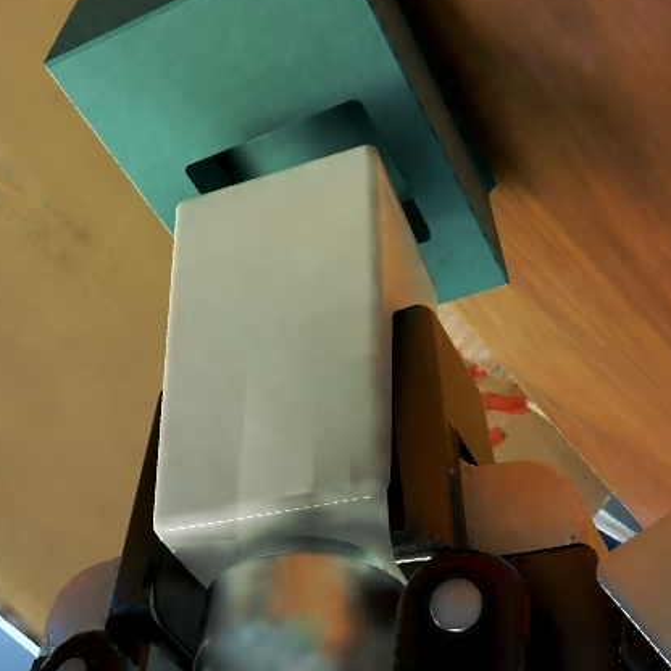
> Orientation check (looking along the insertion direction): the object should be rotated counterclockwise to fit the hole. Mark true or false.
True

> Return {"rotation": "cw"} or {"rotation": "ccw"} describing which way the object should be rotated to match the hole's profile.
{"rotation": "ccw"}

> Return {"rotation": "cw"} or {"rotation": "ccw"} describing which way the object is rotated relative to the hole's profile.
{"rotation": "cw"}

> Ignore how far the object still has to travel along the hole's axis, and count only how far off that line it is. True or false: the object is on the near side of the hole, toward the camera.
True

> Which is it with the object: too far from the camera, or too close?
Too close to the camera, 5.3 mm.

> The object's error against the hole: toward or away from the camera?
Toward

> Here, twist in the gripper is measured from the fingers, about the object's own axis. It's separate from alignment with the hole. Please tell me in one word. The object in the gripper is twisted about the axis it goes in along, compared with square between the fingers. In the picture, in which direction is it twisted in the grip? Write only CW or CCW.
CW

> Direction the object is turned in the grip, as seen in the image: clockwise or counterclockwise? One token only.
clockwise

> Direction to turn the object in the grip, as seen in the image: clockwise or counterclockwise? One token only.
counterclockwise
